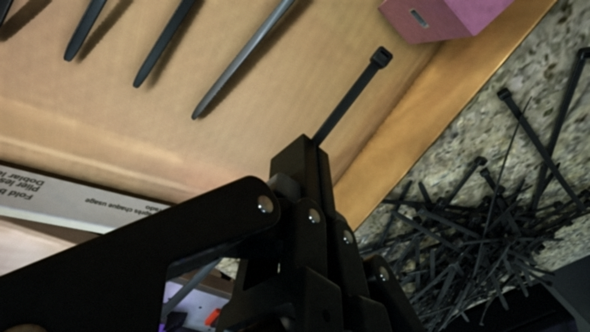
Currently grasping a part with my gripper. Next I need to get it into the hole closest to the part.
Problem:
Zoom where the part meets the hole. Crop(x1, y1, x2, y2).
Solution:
crop(320, 0, 450, 130)
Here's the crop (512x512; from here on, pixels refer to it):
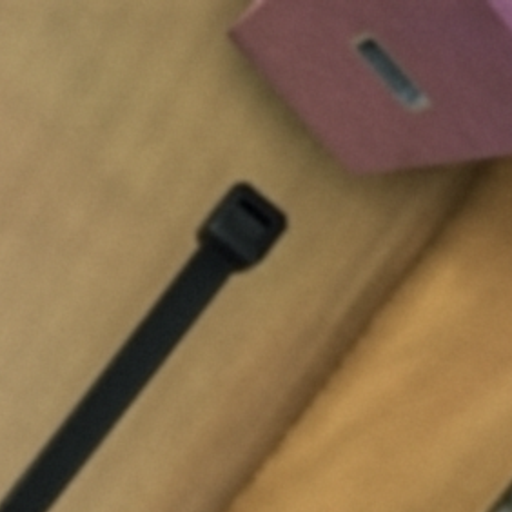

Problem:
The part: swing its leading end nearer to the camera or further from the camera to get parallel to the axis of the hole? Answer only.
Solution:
Nearer
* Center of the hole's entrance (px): (390, 73)
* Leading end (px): (262, 201)
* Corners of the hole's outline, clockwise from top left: (353, 46), (372, 36), (428, 101), (407, 107)
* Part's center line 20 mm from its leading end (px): (134, 351)
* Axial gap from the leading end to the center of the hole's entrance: 16.8 mm
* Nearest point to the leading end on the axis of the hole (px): (261, 203)
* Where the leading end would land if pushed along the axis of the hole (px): (393, 69)
